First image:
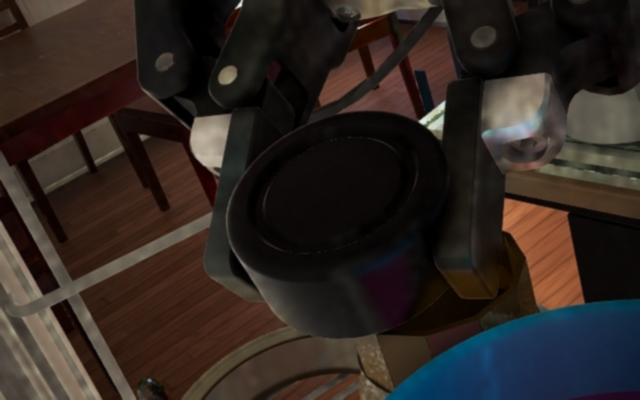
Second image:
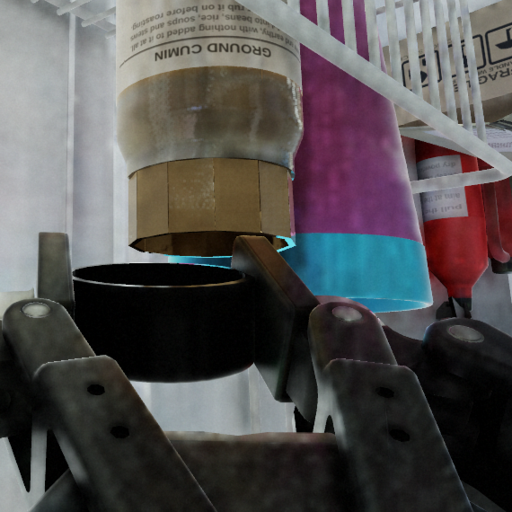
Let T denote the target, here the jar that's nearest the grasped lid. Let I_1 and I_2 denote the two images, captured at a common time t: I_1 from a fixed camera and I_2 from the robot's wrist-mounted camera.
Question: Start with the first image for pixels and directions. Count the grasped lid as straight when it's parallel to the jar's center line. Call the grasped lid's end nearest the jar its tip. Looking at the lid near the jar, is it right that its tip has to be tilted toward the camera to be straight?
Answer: Yes
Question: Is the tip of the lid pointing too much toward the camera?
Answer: No
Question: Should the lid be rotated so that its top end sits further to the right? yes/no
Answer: yes
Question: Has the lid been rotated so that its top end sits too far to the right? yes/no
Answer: no
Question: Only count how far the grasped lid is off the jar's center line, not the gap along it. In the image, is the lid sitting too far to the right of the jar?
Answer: No
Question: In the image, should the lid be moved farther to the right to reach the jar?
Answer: Yes
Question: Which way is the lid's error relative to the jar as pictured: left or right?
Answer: Left
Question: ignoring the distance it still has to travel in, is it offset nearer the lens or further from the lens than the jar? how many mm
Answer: further from the lens, 5.5 mm
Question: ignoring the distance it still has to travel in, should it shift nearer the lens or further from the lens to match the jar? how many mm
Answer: nearer the lens, 5.5 mm
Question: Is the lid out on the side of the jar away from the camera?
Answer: Yes
